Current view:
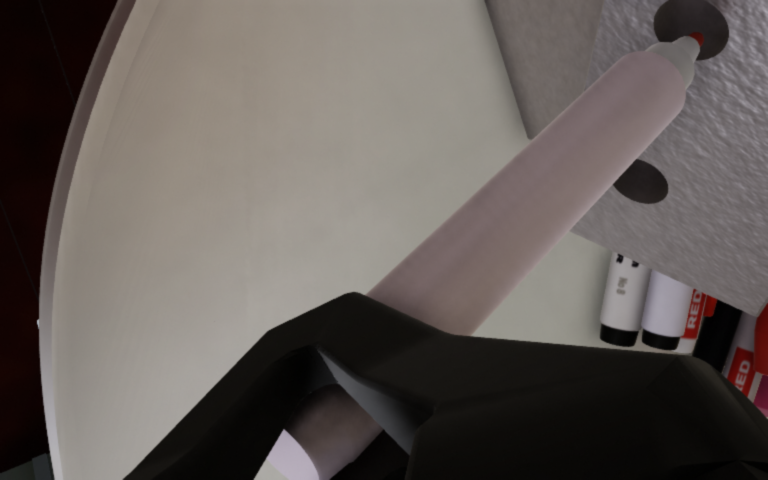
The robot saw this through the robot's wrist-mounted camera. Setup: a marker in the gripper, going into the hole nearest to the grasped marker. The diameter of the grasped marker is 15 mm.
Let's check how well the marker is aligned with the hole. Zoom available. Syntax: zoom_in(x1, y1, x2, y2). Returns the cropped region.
zoom_in(478, 0, 768, 290)
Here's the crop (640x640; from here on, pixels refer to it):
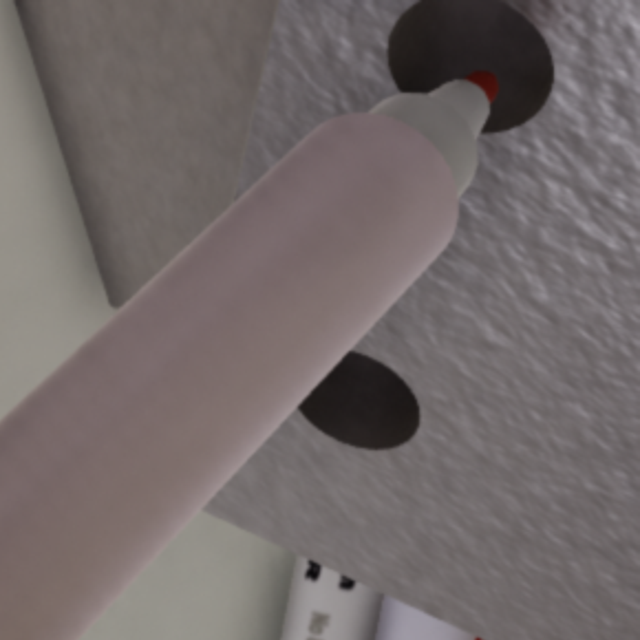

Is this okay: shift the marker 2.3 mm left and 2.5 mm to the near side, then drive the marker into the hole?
Not yet. That move goes the wrong way. Tilt the marker's back end 8° right and 8° to the far side, pivoting on its leading end. Move the marker 2.3 mm left and 2.5 mm to the far side. Then push it straight in.
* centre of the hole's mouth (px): [468, 64]
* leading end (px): [490, 77]
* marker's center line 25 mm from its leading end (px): [366, 201]
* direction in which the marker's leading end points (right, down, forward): [0.63, -0.55, 0.55]
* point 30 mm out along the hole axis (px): [341, 268]
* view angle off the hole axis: 40°
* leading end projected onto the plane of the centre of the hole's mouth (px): [502, 58]
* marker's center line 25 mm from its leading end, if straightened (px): [385, 249]
